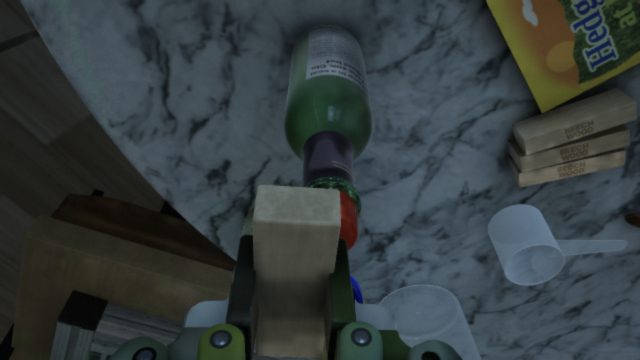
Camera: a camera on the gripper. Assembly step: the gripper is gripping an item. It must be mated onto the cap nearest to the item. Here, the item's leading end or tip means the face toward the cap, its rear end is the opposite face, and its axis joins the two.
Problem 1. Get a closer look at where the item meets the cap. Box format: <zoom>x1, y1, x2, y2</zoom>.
<zoom>190, 130, 420, 360</zoom>
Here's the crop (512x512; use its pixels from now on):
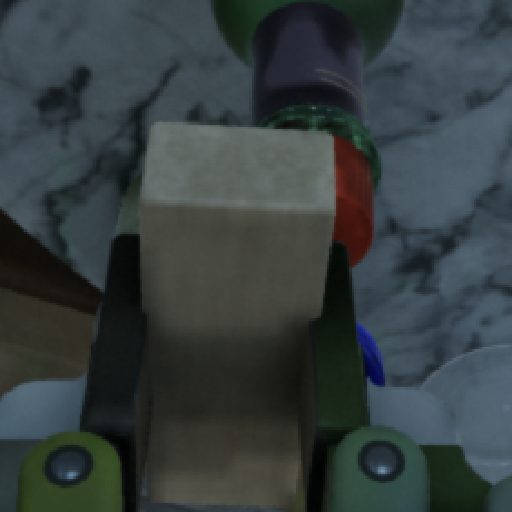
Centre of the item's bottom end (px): (233, 295)
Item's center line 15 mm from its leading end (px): (230, 375)
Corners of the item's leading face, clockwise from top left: (150, 118), (334, 126), (294, 428), (156, 423)
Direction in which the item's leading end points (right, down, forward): [-0.01, -0.67, 0.75]
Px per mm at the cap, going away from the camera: 4.1
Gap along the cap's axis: 22.2 mm
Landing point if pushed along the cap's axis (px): (238, 203)

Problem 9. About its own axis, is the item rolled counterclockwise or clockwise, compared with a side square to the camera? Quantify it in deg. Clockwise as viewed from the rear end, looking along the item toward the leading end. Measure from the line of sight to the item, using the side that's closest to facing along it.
Clockwise, 0.7°

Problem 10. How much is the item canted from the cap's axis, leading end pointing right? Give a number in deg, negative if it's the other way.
-0.7

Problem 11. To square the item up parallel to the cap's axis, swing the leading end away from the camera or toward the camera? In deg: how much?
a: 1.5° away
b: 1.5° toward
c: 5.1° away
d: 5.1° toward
c

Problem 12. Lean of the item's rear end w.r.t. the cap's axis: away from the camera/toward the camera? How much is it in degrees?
Away, 5.1°

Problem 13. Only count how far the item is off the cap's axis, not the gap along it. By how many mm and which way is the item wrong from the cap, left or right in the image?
13.0 mm left

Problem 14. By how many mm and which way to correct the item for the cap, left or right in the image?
13.0 mm right

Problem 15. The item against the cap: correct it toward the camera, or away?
away
